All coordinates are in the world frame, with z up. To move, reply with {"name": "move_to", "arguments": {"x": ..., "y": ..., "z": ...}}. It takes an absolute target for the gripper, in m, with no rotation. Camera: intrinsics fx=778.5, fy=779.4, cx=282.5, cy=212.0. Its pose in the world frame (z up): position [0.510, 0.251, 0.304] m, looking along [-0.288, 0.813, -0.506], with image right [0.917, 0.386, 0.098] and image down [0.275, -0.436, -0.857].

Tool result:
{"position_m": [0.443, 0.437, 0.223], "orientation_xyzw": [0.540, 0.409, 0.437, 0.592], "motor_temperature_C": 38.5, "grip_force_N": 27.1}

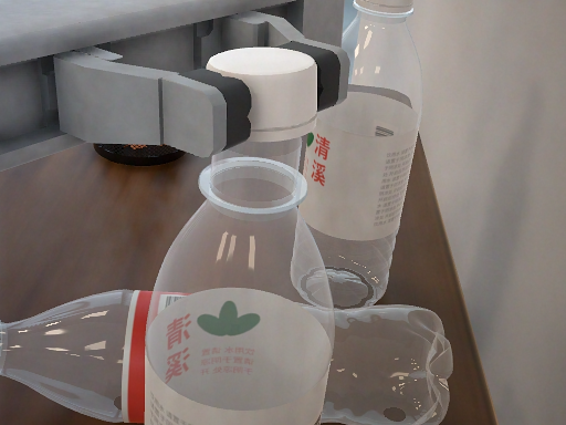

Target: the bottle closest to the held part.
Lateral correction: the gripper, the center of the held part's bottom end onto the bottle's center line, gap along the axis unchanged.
{"name": "move_to", "arguments": {"x": 0.441, "y": 0.440, "z": 0.223}}
